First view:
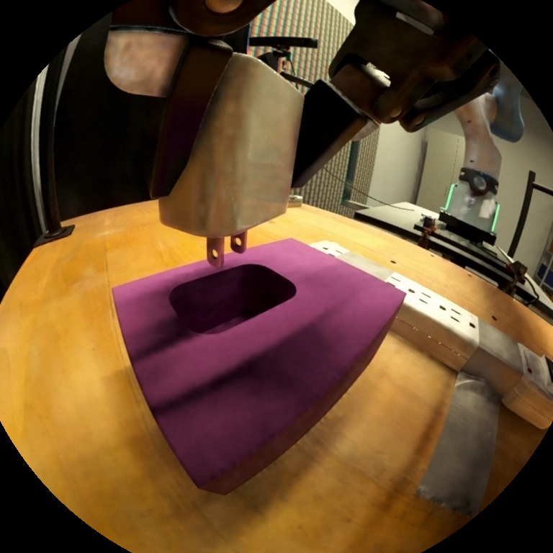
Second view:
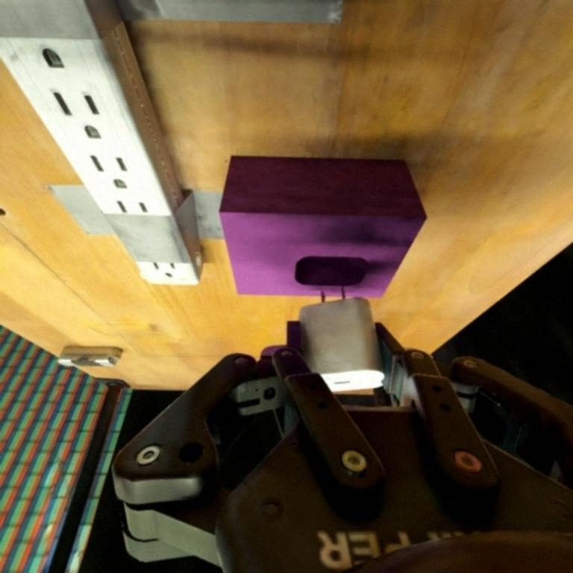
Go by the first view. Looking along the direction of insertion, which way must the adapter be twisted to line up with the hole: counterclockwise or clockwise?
clockwise
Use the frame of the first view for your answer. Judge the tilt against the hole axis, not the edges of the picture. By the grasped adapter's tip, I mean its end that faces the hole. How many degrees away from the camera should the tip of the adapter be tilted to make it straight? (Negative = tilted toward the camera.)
-2°
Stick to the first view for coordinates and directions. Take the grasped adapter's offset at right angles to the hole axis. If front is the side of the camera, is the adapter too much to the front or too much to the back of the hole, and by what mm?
Too much to the back, 2 mm.
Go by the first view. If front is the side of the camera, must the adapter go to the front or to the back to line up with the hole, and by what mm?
To the front, 2 mm.
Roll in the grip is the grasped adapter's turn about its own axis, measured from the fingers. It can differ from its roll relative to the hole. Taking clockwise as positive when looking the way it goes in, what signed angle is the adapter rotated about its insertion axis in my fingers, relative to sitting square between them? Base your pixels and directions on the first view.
-20°
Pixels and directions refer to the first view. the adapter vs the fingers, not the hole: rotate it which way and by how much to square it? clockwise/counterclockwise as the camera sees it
clockwise, 20°
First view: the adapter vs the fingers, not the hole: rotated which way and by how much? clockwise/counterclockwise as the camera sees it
counterclockwise, 20°
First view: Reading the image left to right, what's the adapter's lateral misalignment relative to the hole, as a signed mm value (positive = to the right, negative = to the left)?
-2 mm
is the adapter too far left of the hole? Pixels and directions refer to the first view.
yes
